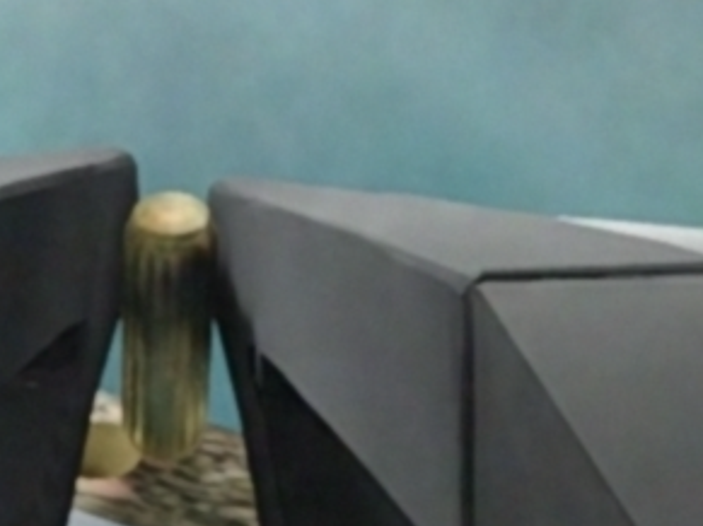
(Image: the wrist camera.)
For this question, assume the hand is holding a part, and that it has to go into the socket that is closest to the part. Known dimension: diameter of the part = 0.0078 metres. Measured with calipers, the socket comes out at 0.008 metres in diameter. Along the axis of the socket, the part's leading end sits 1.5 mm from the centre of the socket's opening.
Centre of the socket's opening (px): (96, 450)
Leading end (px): (163, 439)
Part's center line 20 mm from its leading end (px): (169, 258)
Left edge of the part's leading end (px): (123, 439)
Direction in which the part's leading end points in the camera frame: [-0.02, 0.89, 0.46]
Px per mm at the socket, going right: 11.1
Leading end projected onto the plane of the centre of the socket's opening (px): (163, 452)
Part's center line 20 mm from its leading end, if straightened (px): (166, 246)
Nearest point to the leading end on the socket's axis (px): (96, 437)
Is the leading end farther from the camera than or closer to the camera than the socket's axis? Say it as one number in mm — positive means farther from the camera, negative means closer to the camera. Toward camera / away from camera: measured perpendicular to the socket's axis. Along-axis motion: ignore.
0
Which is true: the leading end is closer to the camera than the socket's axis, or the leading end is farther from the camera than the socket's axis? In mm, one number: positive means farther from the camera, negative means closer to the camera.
0
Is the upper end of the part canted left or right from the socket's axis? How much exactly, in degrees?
Right, 1°
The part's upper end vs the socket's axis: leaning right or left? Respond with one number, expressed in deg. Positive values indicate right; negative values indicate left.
1
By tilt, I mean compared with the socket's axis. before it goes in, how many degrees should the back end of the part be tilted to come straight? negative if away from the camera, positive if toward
-5°
